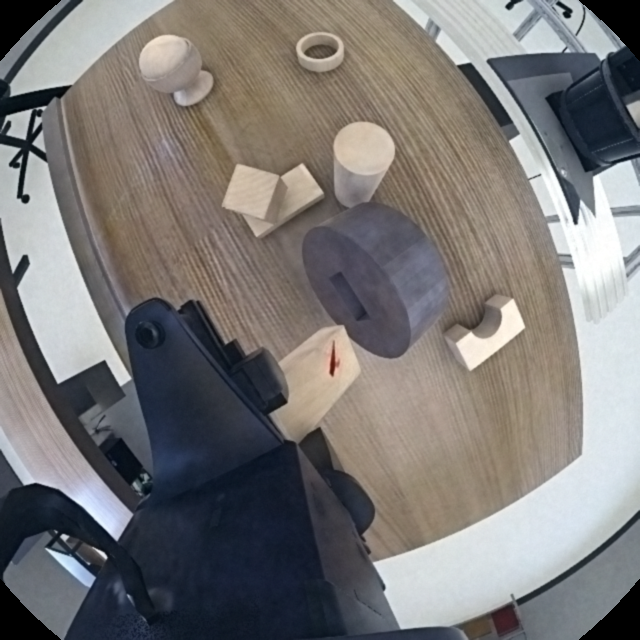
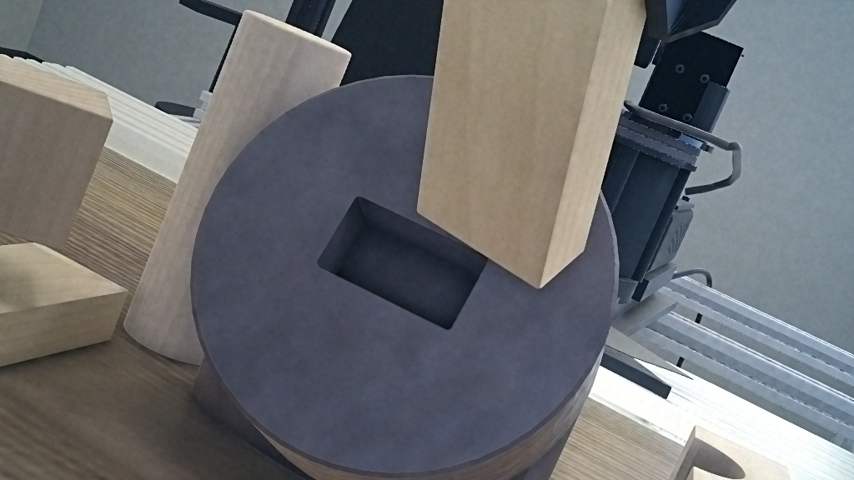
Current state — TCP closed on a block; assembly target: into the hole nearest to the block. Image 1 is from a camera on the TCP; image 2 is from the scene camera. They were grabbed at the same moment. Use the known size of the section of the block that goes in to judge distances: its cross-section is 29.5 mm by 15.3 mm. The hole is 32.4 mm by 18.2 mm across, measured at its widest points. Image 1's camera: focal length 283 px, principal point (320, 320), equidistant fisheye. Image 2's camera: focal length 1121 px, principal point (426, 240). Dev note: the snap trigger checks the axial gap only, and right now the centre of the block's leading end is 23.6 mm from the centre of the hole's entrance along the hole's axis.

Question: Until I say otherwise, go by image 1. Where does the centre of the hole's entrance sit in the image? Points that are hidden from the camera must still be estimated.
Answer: (349, 297)

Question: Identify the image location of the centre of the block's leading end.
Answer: (342, 349)

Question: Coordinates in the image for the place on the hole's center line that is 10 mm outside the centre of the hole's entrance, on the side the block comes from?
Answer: (336, 306)

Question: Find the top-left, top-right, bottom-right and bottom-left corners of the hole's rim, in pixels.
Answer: (328, 277), (340, 271), (371, 319), (356, 321)

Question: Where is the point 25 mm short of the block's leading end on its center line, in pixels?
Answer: (316, 374)

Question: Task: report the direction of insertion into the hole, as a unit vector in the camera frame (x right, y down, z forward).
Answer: [0.76, -0.56, 0.32]

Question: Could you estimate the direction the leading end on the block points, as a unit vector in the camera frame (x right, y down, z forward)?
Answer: [0.55, -0.43, 0.71]

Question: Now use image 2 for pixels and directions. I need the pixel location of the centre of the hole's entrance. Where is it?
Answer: (402, 261)

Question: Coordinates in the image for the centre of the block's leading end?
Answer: (499, 232)

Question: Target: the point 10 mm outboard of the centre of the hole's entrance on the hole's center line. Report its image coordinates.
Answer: (397, 243)

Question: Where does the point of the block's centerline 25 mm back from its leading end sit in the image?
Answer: (520, 127)

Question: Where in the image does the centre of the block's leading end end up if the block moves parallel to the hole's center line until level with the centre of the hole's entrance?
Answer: (500, 275)

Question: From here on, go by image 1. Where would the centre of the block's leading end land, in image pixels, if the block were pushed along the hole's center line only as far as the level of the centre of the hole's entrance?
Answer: (372, 324)

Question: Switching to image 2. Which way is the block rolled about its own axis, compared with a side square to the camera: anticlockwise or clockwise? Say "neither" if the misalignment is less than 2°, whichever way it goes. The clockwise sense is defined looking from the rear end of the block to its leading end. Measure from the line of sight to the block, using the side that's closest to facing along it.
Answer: clockwise

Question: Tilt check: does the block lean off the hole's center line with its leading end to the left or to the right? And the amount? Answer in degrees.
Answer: left, 12°

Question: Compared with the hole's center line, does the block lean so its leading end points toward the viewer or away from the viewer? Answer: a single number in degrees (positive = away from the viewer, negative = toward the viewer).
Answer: -24

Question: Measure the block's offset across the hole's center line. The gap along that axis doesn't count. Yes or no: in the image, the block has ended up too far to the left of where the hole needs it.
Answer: No

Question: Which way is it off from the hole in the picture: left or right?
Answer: Right

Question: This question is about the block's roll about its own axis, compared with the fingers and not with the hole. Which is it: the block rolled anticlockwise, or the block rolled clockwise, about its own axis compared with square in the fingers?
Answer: clockwise

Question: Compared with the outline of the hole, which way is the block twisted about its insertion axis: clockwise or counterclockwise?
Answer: It's twisted clockwise.

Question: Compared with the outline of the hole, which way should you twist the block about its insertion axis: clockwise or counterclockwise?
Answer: Twist it counterclockwise.

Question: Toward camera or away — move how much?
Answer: 6.0 mm away from the camera.

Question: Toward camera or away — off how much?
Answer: 6.0 mm toward the camera.
